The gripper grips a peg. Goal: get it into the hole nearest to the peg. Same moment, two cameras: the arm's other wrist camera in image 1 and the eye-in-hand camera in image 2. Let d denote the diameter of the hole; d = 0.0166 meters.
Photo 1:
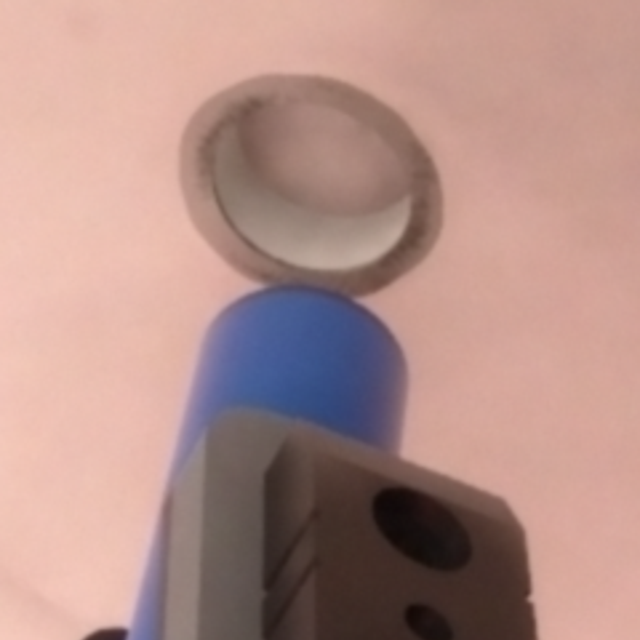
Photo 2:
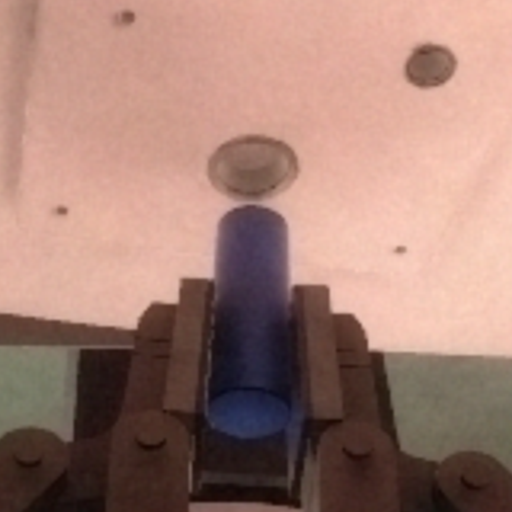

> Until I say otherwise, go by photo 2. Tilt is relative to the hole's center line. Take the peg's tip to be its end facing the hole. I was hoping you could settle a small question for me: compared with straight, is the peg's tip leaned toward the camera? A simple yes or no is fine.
No
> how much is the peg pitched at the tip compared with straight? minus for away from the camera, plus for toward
-5°
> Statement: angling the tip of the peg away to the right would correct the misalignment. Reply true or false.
false
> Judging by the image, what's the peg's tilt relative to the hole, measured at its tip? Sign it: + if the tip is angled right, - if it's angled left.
4°
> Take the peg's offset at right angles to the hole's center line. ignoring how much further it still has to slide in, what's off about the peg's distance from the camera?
it's too close
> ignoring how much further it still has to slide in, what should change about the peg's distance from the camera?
make it farther
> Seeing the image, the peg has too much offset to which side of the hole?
The left
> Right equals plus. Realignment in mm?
1.2 mm
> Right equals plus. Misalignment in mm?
-1.2 mm
